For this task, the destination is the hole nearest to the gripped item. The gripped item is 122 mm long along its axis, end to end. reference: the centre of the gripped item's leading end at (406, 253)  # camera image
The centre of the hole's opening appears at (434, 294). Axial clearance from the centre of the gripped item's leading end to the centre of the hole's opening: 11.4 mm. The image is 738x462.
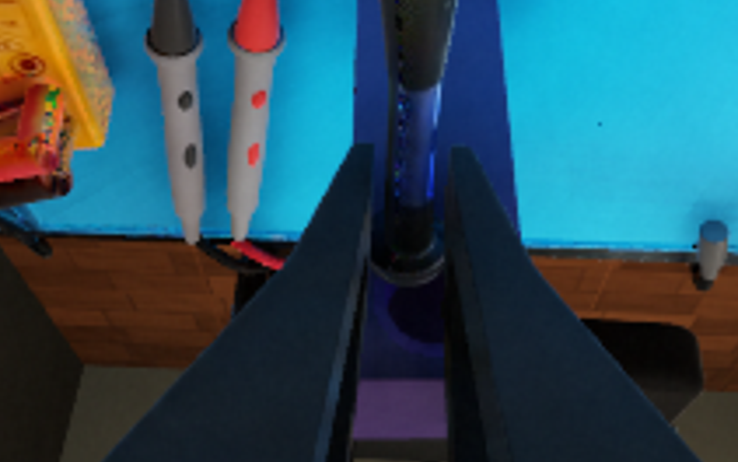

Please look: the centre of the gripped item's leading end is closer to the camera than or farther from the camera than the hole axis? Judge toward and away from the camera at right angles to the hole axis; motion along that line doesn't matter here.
farther
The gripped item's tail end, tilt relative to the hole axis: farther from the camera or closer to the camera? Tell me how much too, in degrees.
farther, 11°
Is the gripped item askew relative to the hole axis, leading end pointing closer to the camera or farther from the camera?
closer
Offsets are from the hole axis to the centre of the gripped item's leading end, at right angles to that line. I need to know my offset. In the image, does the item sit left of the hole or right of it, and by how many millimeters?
Left of it, 5 mm
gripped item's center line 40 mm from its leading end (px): (413, 64)
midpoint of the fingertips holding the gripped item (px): (410, 170)
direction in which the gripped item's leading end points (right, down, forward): [-0.03, 0.76, 0.65]
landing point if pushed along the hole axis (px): (405, 283)
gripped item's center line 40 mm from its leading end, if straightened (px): (411, 108)
